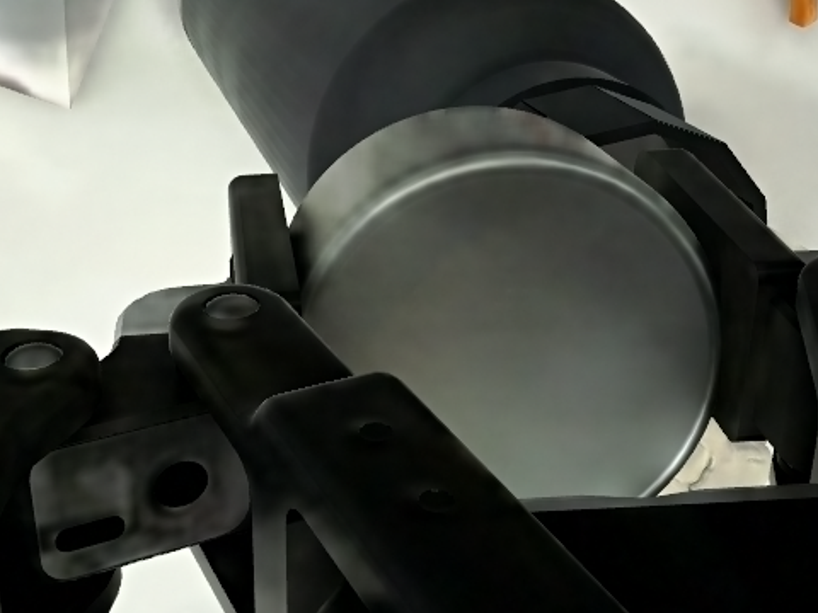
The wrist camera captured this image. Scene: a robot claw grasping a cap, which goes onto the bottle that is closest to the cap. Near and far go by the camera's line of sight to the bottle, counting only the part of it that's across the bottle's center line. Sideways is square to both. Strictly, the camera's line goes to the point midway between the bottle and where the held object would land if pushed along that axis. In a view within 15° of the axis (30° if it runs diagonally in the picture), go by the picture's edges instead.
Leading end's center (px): (467, 296)
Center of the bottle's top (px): (631, 268)
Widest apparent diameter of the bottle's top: 303 px
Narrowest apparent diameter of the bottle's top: 256 px
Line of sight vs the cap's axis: 22°
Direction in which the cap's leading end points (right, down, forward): [-0.02, -0.26, 0.97]
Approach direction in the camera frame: [-0.17, -0.31, 0.94]
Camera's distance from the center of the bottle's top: 18.9 cm
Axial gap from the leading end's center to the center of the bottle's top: 14.4 mm
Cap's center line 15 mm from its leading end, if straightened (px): (509, 344)
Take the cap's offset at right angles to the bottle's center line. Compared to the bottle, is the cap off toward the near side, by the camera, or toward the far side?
Toward the near side, 24.4 mm.
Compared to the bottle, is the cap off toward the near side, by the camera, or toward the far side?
Toward the near side, 24.4 mm.
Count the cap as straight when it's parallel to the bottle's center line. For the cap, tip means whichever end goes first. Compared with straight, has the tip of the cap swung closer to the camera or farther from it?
farther
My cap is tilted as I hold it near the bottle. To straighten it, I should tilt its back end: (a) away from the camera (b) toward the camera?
a
